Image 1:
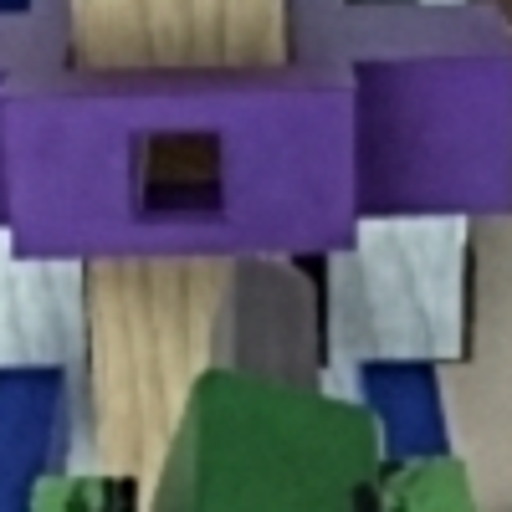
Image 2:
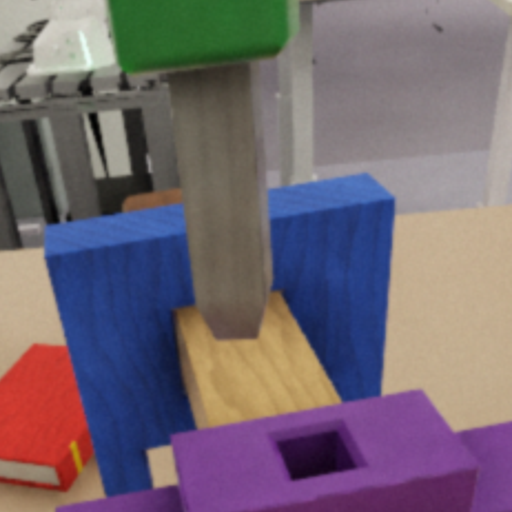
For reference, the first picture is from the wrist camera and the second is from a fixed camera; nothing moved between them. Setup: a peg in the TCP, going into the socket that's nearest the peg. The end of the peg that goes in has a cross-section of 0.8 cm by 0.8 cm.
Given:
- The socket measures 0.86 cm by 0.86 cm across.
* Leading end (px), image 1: (261, 279)
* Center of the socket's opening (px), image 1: (180, 176)
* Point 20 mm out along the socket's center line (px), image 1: (174, 253)
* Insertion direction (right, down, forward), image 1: [-0.02, -0.38, 0.92]
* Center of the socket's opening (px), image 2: (315, 449)
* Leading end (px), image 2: (239, 332)
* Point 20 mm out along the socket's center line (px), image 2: (315, 308)
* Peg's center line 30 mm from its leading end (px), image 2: (211, 38)
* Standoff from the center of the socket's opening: 16.1 mm
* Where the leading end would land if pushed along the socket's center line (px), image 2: (247, 439)
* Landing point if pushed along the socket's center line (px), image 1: (259, 215)
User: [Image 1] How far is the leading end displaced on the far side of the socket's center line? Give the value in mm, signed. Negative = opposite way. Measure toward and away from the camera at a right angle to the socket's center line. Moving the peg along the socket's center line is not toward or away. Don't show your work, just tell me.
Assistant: 4.2
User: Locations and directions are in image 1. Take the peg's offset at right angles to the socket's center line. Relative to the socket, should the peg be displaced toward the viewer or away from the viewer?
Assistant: Toward the viewer
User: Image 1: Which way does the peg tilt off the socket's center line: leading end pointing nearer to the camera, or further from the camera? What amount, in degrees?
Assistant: Nearer, 7°
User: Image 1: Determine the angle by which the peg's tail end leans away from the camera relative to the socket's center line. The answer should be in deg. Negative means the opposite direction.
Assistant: 7
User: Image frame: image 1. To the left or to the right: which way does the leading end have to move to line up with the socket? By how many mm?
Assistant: Left, 8.2 mm
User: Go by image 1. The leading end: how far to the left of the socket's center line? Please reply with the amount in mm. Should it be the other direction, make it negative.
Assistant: -8.2
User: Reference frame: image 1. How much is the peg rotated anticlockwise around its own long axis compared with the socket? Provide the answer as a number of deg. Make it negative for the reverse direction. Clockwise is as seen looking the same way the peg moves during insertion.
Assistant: -19
